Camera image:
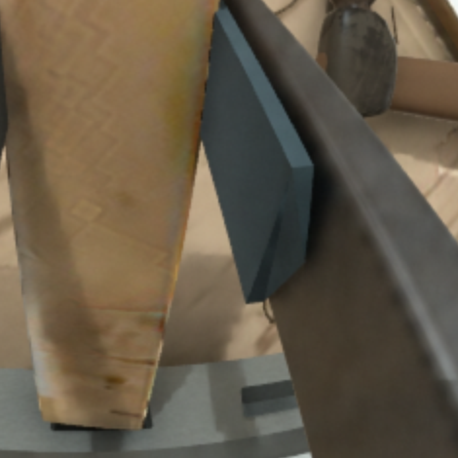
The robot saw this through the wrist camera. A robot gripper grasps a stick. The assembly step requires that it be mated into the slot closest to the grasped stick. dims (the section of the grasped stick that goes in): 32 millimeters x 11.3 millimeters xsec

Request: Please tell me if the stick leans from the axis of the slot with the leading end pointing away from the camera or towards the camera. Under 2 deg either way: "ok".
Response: ok
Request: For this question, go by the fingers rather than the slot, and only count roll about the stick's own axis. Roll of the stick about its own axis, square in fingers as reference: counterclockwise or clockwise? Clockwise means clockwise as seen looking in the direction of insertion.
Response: clockwise
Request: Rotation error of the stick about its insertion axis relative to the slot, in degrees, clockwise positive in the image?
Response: +8
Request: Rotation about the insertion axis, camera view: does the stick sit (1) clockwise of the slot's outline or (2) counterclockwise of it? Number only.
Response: 1
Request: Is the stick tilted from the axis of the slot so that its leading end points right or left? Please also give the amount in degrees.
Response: 0 deg
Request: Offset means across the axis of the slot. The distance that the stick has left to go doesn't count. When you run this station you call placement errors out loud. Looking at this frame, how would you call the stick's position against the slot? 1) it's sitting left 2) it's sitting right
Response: 1
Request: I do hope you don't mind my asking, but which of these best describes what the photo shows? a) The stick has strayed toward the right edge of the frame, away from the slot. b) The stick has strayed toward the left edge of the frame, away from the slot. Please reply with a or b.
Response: b
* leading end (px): (93, 412)
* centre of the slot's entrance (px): (101, 414)
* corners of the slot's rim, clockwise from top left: (50, 399), (149, 397), (152, 428), (50, 430)
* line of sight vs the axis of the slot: 20 deg
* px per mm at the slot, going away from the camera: 2.6
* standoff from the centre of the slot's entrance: 1.4 mm
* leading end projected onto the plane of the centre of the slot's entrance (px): (93, 413)
